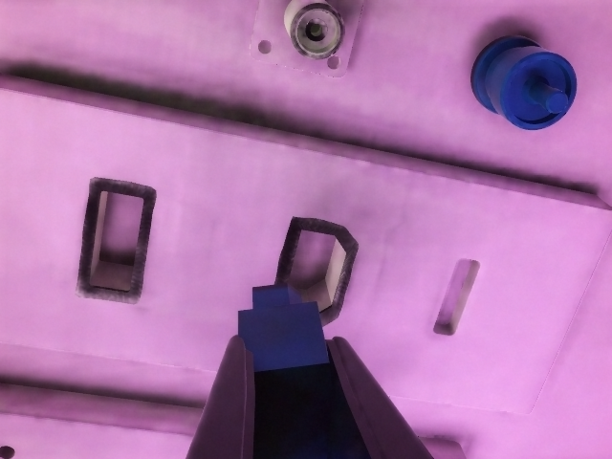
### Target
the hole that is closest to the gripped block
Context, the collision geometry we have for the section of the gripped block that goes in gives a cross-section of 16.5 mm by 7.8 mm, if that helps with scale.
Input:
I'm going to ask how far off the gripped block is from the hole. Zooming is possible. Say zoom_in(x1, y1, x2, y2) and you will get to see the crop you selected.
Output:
zoom_in(130, 130, 440, 440)
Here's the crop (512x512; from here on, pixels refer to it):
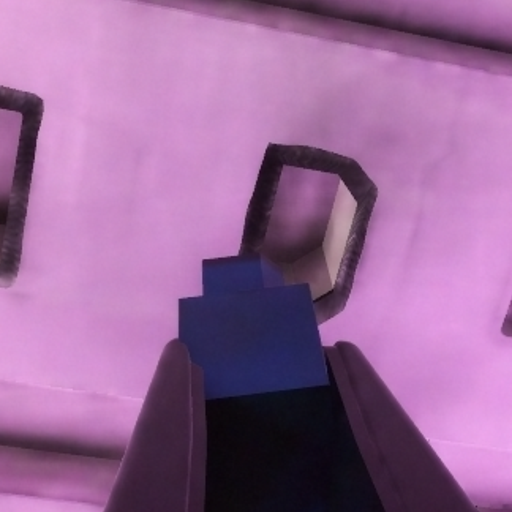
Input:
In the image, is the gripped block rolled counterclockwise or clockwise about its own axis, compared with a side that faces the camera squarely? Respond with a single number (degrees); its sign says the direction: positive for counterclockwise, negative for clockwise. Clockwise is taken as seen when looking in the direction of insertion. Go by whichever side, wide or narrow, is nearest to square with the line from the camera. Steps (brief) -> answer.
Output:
Across its leading end, its midline runs from [211, 330] to [287, 320]
Square to the camera, that would run from [211, 329] to [287, 321]
So it's rolled about 1° counterclockwise
=> 1
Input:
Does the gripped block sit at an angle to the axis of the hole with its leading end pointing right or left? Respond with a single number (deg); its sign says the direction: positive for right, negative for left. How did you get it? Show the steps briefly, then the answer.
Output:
Leading end at [249, 325]
20 mm back along its center line: [261, 449]
If it were straight, that would be at [263, 449]
The difference has a component of 2.0 px left
At about 11.6 px/mm, that's 2.0 / 11.6 = 0.2 mm
Its back end leans asin(0.2 / 20) = 1° that way, so its leading end points right
=> 1
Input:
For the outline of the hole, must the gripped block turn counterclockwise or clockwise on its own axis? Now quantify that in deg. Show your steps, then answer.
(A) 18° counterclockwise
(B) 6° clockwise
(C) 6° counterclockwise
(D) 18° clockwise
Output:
Across its leading end, its midline runs from [211, 330] to [287, 320]
Matched to the hole, that would run from [211, 319] to [286, 331]
So it's rolled about 18° counterclockwise
=> D
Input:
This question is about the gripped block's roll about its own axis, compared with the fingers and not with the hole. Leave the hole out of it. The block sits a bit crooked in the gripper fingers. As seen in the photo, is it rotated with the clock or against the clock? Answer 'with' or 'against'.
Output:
against
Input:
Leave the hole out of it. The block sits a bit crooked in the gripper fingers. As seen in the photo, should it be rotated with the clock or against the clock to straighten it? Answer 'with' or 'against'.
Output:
with
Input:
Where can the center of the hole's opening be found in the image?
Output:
[305, 242]
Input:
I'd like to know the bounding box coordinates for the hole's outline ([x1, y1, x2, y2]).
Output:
[250, 166, 357, 309]
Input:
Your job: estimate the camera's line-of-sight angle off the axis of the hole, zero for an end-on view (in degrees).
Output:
29°
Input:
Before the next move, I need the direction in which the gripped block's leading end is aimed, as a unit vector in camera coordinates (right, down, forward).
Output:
[-0.09, -0.41, 0.91]
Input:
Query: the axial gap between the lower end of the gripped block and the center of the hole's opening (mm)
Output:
15.6 mm
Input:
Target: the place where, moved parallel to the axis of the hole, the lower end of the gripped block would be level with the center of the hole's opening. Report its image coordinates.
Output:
[240, 252]
